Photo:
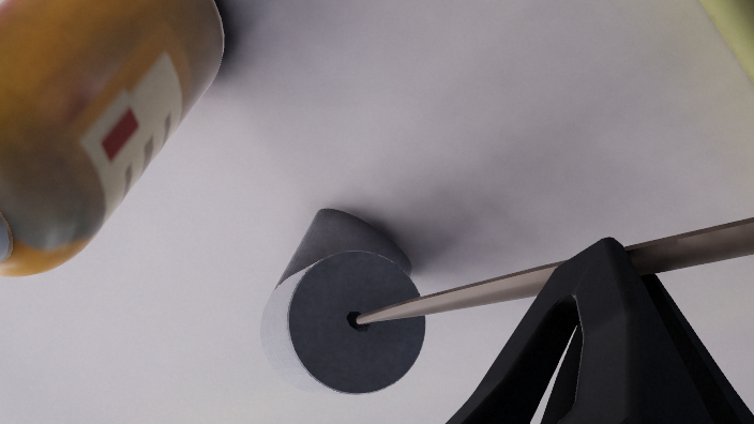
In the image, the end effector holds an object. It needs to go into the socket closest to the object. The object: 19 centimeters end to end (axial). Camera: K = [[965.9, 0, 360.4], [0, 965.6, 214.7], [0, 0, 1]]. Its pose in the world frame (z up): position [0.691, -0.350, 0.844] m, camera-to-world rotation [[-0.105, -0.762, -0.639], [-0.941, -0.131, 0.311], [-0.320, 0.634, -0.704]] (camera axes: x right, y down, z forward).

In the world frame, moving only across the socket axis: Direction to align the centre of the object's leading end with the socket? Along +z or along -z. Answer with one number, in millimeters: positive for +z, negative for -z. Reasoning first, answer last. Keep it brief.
Move down in the image ≈ 0.5 mm, along [-0.69, -0.38, 0.61]
Move farther from the camera ≈ 3.5 mm, along [-0.14, -0.76, -0.63]
z: 0.5 × 0.61 + 3.5 × -0.63 = -1.9 mm
Answer: -1.9
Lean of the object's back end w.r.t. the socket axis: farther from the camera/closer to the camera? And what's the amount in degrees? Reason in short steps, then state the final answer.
If it were straight, the object would be seen about 16° from end-on
It's seen about 25° from end-on
Its back end leans 25 - 16 = 9° farther from the camera, so its leading end points closer to the camera
Answer: Farther, 9 degrees
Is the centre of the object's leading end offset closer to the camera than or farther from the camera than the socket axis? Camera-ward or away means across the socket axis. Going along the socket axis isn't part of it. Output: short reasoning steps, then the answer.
Leading end at [360, 319], socket at [358, 321]
Gap along the axis ≈ 14.5 mm
Pushed straight in, it lands at [347, 322]
Its miss has a component of 10.9 px closer to the camera
Scale that way ≈ 3.15 px/mm
Offset = 10.9 / 3.15 = 3.5 mm
Answer: Closer
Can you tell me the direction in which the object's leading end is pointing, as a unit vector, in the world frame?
[-0.67, 0.64, -0.38]
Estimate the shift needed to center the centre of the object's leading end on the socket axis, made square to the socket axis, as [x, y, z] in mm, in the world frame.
[-0.8, -2.8, -1.9]
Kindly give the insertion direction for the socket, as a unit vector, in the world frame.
[-0.71, 0.53, -0.47]
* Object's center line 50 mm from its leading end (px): [444, 301]
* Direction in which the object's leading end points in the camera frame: [-0.41, 0.18, 0.89]
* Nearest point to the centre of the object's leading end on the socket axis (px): [371, 318]
